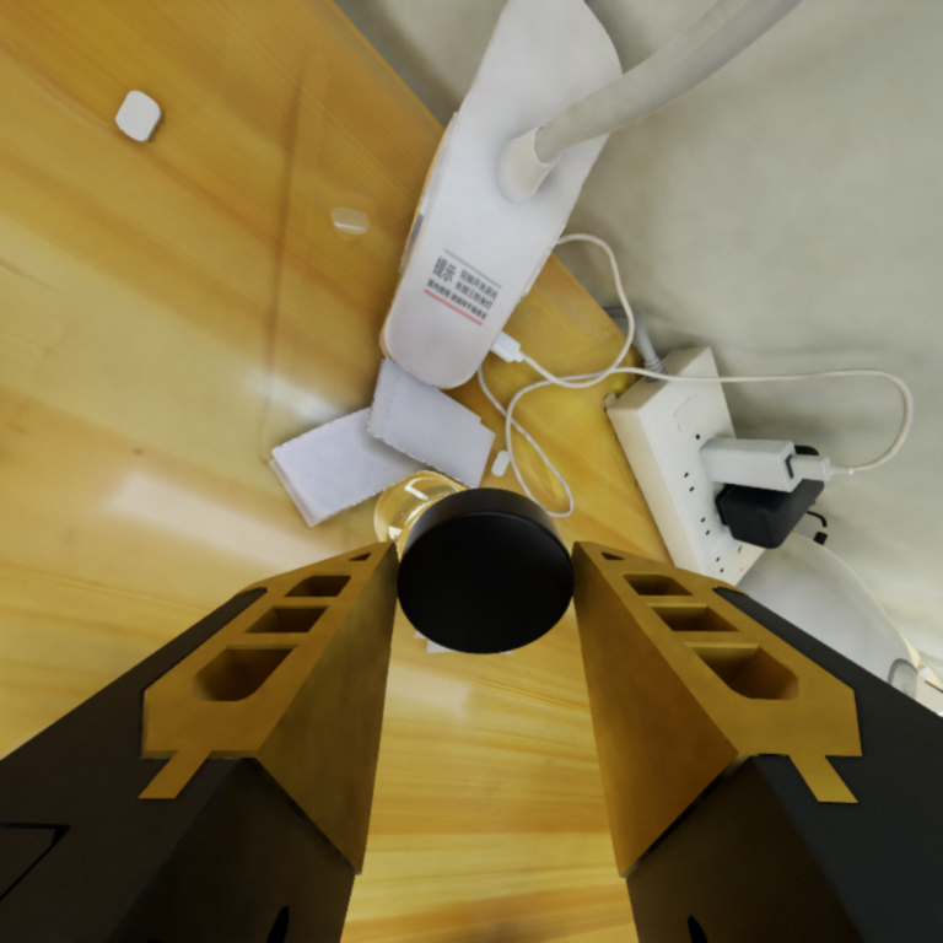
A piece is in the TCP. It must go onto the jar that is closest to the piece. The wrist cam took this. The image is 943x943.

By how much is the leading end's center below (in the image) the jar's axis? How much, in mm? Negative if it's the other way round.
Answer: -9.5
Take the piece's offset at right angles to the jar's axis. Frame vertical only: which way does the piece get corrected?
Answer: Toward the bottom
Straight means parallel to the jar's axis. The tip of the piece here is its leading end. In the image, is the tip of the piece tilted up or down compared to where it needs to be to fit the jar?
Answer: up
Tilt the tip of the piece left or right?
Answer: Left
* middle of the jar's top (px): (454, 552)
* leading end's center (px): (483, 558)
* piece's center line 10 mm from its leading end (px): (485, 581)
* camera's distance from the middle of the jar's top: 13.0 cm
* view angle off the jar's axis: 30.8°
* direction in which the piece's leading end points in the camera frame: [-0.02, -0.40, 0.92]
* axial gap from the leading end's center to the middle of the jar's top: 27.7 mm
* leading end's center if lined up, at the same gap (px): (485, 586)
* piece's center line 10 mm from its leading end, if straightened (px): (498, 573)
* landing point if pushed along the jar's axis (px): (452, 530)
